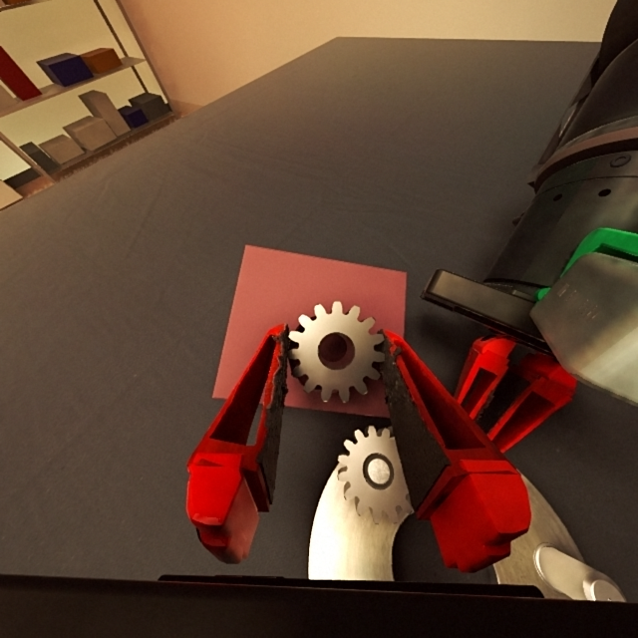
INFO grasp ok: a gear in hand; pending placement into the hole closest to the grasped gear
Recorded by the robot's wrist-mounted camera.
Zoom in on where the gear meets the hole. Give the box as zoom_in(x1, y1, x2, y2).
zoom_in(280, 280, 430, 430)
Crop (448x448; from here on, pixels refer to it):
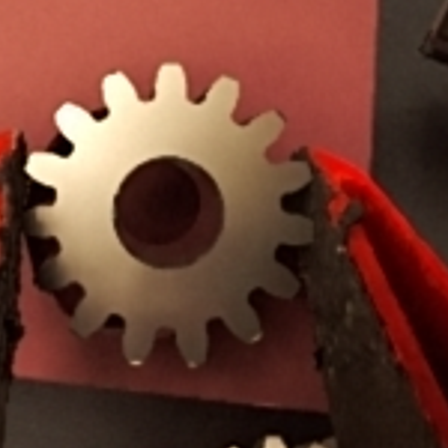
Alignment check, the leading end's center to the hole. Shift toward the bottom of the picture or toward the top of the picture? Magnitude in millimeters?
2.3 mm down
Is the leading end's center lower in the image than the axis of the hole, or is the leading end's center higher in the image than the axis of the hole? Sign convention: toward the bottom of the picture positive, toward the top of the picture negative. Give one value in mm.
-2.3
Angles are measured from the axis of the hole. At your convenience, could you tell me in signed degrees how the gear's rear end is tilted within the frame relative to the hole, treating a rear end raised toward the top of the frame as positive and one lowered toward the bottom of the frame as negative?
-7.1°
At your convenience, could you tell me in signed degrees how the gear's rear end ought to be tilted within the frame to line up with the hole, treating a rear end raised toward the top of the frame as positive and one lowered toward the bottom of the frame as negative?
+7.1°
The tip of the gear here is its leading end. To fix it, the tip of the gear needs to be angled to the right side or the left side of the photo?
It needs to be angled to the left side.
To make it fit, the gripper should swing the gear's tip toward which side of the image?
Left
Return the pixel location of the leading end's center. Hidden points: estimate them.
[157, 202]
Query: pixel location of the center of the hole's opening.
[139, 217]
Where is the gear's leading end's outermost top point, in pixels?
[157, 83]
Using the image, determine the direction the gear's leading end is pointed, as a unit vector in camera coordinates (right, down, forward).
[0.01, 0.08, 1.00]
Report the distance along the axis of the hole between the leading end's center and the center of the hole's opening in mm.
Can't tell exactly when looking along the axis: about 0 to 11 mm. A look from the side would settle it.
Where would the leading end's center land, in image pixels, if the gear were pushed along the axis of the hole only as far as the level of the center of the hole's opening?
[150, 205]
